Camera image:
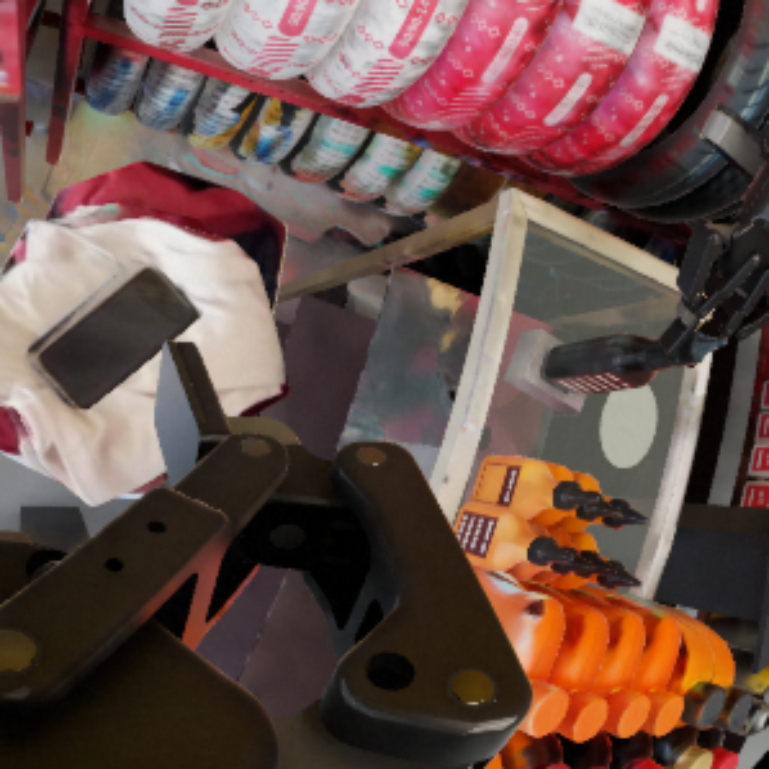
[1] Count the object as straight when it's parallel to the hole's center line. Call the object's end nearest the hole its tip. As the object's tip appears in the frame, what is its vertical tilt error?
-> Tip tilted down
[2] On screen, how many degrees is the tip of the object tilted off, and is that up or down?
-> 2°, down
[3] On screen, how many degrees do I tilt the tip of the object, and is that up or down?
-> 2°, up
